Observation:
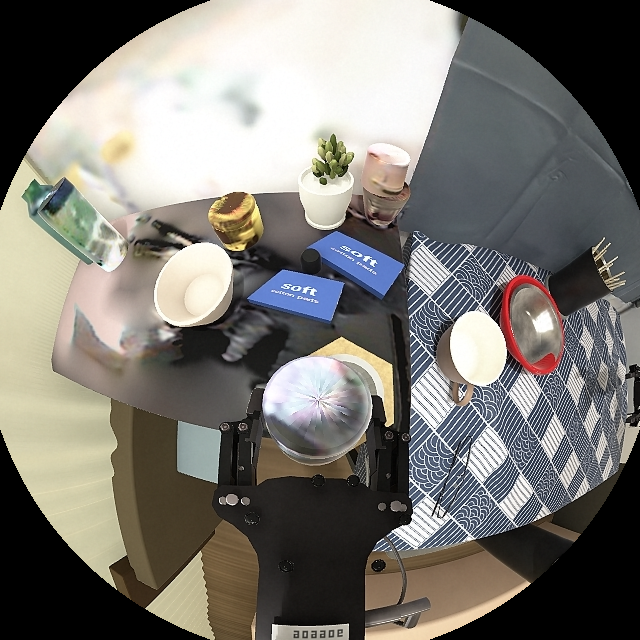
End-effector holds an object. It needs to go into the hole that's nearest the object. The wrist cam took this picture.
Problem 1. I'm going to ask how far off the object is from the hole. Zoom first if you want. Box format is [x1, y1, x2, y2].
[190, 300, 380, 490]
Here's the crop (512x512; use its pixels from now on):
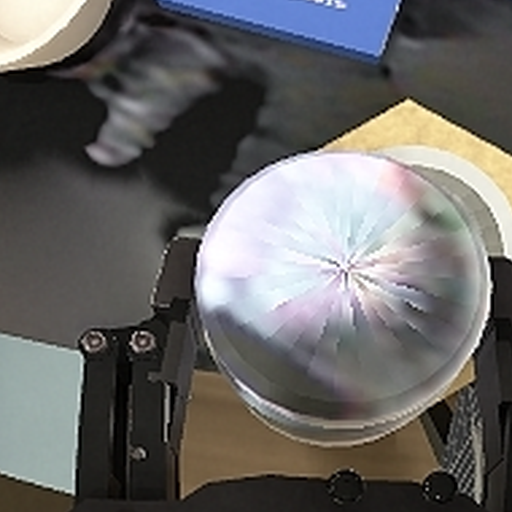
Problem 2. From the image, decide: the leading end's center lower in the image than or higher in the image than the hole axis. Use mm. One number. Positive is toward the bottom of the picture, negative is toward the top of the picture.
+20.9
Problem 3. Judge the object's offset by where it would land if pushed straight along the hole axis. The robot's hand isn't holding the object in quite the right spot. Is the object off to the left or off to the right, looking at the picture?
It's off to the left.
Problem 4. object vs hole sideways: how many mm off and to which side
23.7 mm, left
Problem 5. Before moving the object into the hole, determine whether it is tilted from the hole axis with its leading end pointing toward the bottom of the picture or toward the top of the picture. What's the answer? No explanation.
down
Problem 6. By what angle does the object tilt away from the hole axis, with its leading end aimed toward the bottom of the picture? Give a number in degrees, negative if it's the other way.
+24
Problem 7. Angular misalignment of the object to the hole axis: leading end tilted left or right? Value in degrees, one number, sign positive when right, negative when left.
-4
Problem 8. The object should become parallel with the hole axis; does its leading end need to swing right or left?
right
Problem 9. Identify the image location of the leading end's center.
(334, 337)
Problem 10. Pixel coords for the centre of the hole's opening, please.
(410, 258)
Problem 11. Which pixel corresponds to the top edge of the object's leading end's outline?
(332, 237)
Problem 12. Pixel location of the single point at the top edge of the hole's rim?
(409, 164)
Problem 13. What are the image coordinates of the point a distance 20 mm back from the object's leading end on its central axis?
(338, 314)
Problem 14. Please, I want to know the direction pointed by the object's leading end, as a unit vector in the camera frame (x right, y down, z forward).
[-0.07, 0.67, 0.74]
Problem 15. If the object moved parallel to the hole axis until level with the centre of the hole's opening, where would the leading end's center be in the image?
(337, 322)
